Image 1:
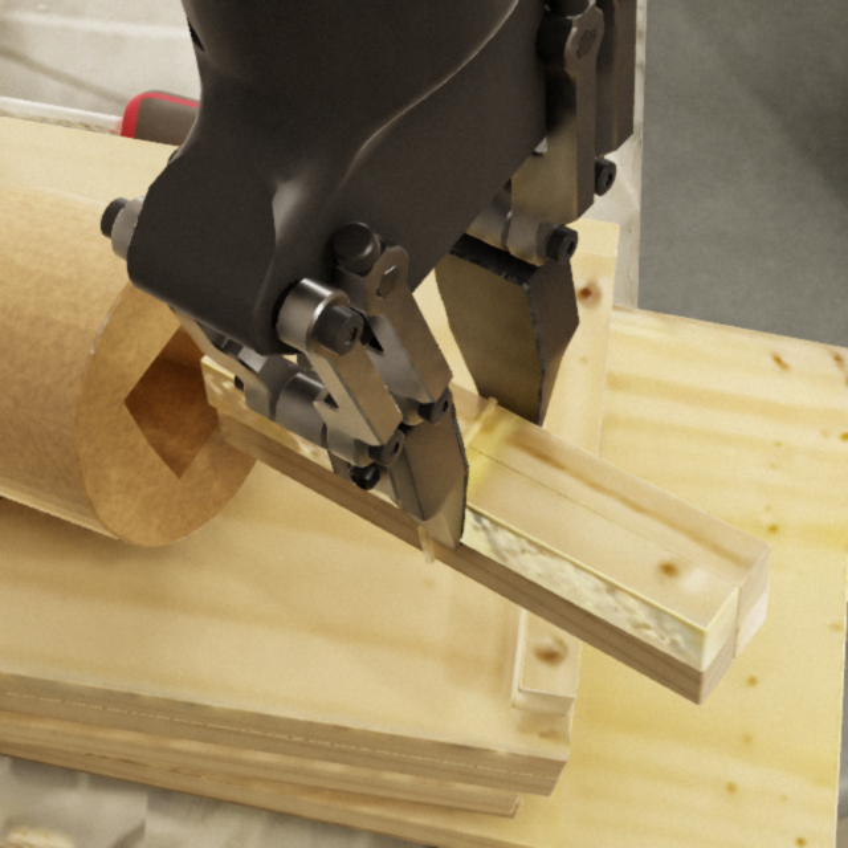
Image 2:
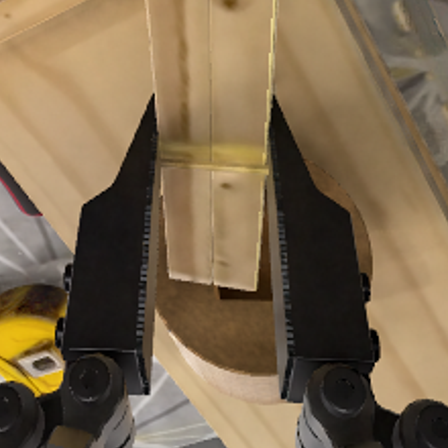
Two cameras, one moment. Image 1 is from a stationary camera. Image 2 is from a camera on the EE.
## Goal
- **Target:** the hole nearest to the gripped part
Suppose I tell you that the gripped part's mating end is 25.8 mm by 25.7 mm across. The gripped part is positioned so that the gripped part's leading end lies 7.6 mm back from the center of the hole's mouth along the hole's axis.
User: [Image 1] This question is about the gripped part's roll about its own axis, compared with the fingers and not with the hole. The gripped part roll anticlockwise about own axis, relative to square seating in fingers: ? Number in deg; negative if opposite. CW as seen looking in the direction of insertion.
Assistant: -7.6

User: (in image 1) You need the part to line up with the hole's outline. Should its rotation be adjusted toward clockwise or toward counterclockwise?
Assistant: It should be adjusted toward counterclockwise.

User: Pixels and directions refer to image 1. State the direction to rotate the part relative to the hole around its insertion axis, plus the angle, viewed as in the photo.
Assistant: counterclockwise, 7.0°

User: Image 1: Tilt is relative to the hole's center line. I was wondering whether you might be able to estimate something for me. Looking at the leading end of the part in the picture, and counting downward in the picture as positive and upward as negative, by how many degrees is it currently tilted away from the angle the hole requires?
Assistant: -9.7°

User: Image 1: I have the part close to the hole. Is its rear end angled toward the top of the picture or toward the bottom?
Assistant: Bottom

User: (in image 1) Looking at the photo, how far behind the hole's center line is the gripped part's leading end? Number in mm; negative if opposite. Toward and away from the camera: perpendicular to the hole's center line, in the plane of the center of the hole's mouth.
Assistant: 5

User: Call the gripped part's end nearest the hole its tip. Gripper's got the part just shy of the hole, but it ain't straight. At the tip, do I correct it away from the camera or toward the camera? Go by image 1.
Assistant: Away

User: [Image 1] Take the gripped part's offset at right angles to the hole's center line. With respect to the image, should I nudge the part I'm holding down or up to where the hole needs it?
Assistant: down

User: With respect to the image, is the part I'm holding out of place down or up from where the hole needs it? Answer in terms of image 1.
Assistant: up
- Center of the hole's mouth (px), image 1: [187, 392]
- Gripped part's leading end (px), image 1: [246, 361]
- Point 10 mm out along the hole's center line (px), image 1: [226, 405]
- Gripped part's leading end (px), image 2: [214, 241]
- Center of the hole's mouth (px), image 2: [254, 249]
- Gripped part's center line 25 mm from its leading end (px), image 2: [213, 189]
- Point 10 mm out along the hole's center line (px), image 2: [253, 237]
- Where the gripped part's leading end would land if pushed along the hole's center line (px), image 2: [216, 250]
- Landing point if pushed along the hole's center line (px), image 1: [217, 352]
